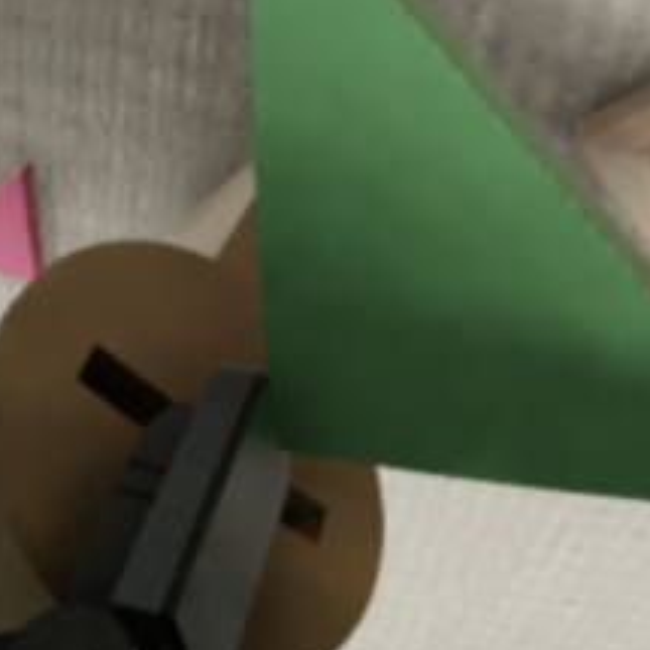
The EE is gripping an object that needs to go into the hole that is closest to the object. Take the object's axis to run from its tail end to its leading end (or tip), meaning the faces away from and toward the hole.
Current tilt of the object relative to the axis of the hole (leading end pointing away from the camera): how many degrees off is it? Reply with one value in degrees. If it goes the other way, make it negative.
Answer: -3
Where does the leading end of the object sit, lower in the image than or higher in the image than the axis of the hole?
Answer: Lower
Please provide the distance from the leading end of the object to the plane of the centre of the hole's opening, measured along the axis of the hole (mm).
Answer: 17.2
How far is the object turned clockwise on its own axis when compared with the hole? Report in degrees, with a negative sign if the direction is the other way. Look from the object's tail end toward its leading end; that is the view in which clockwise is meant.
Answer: 4
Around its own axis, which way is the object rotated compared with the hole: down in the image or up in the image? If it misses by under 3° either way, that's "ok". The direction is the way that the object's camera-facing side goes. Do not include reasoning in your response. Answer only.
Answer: Up
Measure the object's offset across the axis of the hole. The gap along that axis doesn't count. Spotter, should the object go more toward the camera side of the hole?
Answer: No
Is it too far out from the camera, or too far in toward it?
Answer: Too far in toward the camera, 2.6 mm.
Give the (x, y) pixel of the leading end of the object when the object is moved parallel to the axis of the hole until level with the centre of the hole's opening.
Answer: [208, 476]
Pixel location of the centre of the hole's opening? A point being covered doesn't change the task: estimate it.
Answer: [208, 450]
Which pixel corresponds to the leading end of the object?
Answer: [281, 432]
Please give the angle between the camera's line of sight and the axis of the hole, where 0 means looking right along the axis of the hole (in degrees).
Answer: 40
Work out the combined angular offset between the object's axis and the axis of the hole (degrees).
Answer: 3
